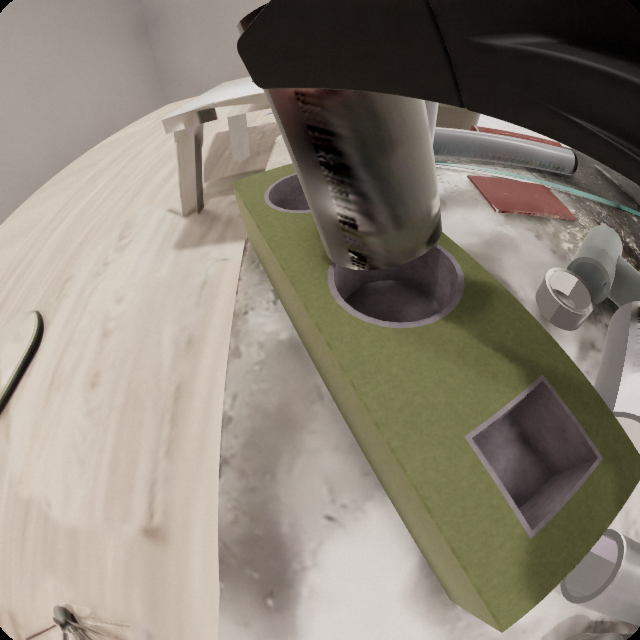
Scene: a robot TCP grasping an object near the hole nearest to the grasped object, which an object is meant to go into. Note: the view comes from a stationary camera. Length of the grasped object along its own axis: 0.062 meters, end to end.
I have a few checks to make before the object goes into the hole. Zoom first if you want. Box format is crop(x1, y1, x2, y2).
crop(200, 70, 580, 450)
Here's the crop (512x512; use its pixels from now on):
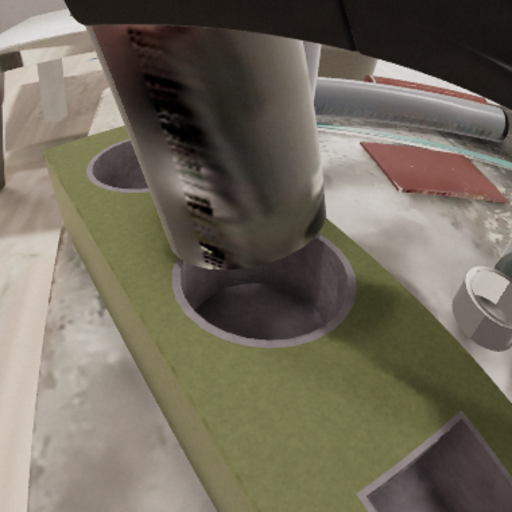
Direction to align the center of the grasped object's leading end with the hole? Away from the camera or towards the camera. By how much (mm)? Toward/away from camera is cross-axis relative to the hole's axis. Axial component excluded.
8 mm towards
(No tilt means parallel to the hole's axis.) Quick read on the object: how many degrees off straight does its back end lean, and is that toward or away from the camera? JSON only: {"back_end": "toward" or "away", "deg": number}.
{"back_end": "away", "deg": 2}
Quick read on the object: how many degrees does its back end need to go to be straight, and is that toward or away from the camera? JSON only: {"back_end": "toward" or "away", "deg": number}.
{"back_end": "toward", "deg": 2}
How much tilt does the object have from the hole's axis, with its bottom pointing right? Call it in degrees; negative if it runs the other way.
+13
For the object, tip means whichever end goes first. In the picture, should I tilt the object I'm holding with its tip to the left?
Yes
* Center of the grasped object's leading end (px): [246, 218]
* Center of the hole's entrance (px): [266, 272]
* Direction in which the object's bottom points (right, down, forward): [0.30, 0.65, 0.69]
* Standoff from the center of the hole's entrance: 8 mm
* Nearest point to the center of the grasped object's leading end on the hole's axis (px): [269, 244]
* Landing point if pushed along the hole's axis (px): [244, 246]
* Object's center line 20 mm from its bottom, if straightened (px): [249, 131]
